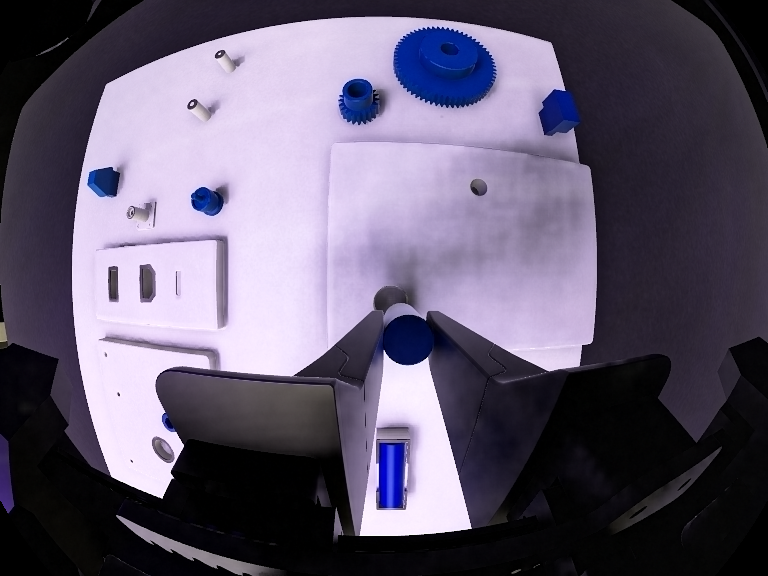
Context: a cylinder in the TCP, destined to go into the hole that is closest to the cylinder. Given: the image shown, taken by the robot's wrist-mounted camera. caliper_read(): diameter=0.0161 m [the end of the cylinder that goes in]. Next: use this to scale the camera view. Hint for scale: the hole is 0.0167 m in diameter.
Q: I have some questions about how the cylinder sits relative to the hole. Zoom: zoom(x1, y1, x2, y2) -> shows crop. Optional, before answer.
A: zoom(350, 270, 460, 380)
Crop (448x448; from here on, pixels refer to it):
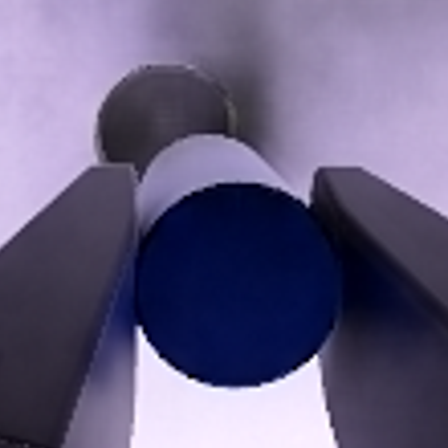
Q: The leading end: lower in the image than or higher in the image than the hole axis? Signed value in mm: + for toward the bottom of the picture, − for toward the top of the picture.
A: 7.5
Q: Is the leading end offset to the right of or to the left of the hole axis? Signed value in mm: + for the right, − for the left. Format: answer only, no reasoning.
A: 4.5
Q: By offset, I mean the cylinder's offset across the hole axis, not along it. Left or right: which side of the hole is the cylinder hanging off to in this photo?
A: right
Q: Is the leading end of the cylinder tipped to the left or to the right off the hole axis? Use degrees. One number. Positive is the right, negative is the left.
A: 1
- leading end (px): (207, 204)
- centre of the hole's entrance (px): (167, 136)
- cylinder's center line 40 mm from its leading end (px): (231, 266)
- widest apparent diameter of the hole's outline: 144 px
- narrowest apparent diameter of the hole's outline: 140 px
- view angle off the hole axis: 6°
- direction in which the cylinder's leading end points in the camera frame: [0.01, -0.02, 1.00]
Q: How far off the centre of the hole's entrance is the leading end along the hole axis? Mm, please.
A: Can't tell exactly when looking along the axis: roughly 0 to 6 mm. A look from the side would help.
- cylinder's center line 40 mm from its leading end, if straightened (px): (237, 275)
